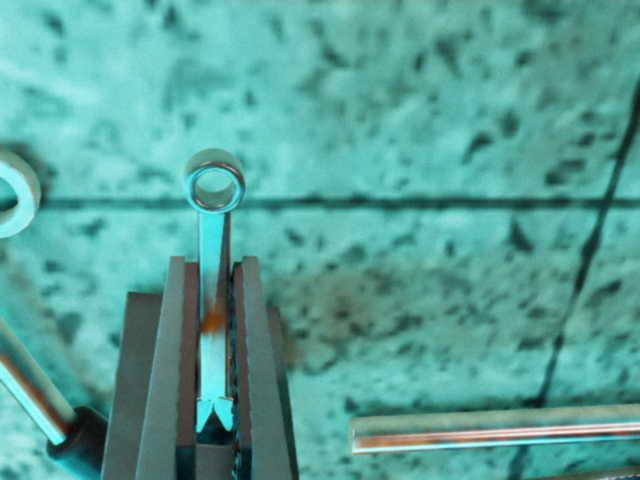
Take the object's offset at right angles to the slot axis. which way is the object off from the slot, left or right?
left
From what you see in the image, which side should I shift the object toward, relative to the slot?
The right
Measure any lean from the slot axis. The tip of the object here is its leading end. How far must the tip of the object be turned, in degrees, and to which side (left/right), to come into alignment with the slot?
9 degrees, left
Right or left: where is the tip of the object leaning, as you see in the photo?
right
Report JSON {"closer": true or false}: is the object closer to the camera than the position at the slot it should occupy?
{"closer": true}
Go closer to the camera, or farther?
Farther.
